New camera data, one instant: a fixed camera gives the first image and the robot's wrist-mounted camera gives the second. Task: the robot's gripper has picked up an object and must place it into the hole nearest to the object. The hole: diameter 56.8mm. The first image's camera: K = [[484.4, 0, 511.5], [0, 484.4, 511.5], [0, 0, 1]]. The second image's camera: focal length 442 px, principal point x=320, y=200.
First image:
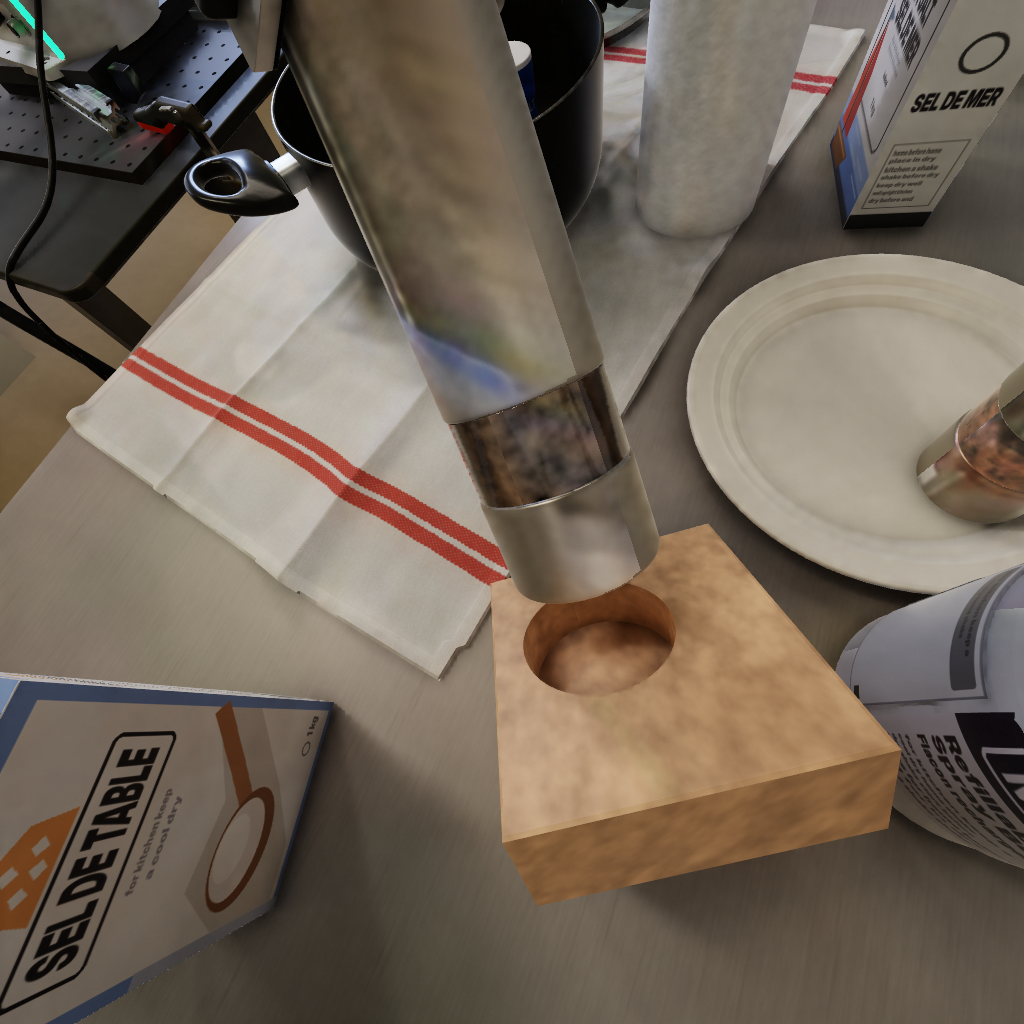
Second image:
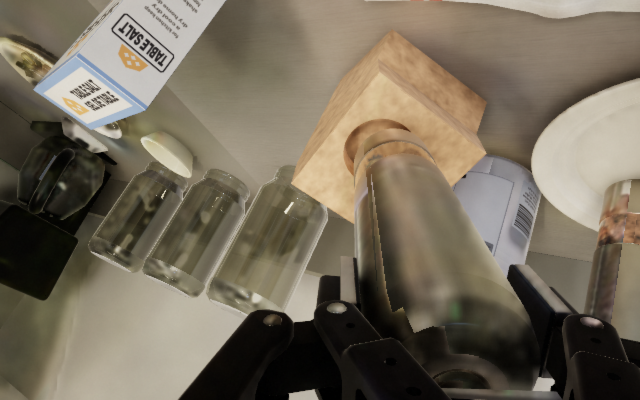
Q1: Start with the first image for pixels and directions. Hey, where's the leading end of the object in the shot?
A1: x=585, y=560

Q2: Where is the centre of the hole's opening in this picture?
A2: x=596, y=631

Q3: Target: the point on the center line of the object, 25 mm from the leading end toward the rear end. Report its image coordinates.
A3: x=563, y=499

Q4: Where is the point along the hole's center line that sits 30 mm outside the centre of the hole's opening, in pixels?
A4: x=579, y=569

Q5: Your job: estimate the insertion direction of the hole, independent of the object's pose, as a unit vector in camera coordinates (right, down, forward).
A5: [0.28, 0.84, 0.47]

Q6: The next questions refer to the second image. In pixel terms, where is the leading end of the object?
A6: x=391, y=165

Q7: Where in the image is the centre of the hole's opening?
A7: x=380, y=153

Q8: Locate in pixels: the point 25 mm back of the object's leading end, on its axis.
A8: x=394, y=176

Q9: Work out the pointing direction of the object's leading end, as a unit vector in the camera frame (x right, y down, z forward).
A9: [0.07, -0.37, 0.93]

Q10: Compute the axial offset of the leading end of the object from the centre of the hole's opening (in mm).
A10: 27.3

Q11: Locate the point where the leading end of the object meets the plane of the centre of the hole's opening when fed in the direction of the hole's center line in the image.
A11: x=389, y=149

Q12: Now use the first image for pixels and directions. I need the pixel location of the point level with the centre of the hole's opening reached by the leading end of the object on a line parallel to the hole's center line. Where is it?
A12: x=600, y=616

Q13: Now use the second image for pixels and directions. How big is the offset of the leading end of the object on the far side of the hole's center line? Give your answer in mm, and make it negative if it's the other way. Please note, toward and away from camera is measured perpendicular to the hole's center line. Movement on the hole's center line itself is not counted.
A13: -3.2

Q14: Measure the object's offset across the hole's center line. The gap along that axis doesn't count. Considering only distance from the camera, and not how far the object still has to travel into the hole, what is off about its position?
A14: It is too close to the camera

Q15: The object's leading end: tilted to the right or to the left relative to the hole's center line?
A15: left

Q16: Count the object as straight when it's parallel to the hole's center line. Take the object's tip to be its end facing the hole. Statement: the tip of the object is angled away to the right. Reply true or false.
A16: false

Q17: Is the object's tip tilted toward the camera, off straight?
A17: No.

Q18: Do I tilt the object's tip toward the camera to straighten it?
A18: Yes.

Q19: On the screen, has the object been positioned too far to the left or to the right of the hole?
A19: It has been positioned too far to the right.
